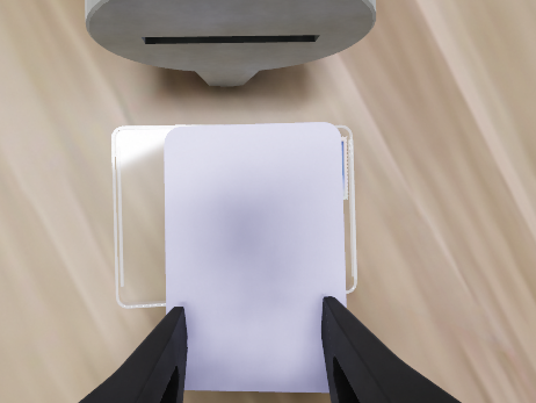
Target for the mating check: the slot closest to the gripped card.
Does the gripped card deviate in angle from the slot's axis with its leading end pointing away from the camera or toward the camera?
Away
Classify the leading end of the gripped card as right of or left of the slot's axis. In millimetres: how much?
Right, 5.3 mm
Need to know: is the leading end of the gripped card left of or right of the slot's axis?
Right
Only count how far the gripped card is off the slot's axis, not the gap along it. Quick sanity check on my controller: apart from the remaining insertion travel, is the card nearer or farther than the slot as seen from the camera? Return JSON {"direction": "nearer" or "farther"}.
{"direction": "nearer"}
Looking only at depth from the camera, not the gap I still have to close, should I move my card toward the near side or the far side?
Toward the far side.
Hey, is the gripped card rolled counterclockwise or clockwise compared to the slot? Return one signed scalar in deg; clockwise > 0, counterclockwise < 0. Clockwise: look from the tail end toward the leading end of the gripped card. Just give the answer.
-6
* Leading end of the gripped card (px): (251, 125)
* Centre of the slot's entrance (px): (231, 39)
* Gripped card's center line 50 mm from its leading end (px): (254, 297)
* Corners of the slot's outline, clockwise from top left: (141, 37), (320, 35), (315, 41), (145, 44)
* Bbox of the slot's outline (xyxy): [141, 35, 320, 44]
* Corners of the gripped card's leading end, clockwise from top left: (169, 126), (335, 121), (333, 123), (171, 128)
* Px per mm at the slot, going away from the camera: 1.0
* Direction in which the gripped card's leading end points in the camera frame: [-0.02, -1.00, 0.04]
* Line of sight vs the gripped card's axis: 82°
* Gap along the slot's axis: 27.6 mm
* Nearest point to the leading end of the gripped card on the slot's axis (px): (233, 127)
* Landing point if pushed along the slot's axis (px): (248, 31)
